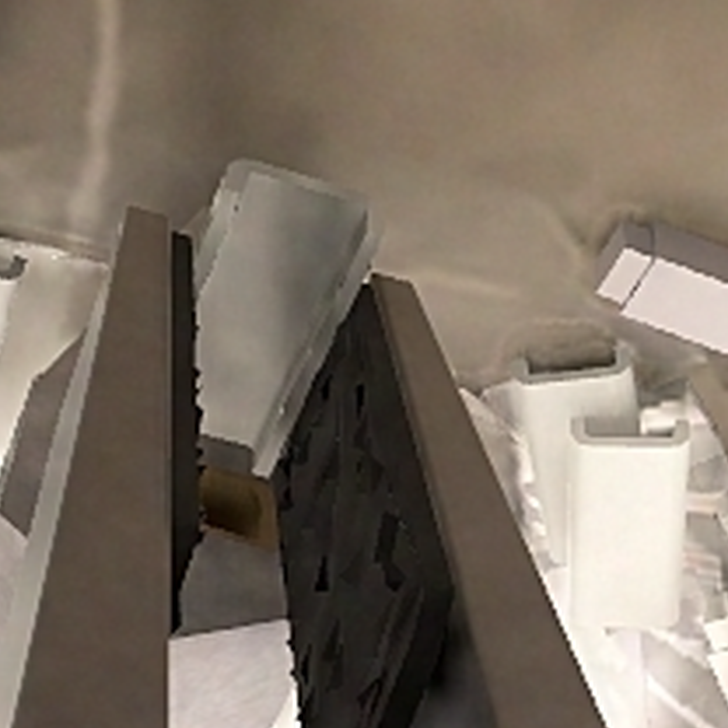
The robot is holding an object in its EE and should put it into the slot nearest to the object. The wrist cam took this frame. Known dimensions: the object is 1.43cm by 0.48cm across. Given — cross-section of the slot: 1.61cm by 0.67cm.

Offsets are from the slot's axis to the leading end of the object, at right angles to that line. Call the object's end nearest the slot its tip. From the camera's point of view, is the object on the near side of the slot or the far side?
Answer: The far side.
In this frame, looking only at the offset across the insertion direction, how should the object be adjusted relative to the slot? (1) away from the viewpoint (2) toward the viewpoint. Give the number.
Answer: 2
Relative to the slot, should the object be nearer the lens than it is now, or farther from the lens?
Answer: Nearer
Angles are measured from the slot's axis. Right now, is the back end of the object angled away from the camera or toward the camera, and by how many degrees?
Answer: Toward the camera, 1.8 degrees
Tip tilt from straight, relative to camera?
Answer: 1.8° away from the camera.
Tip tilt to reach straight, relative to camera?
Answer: 1.8° toward the camera.
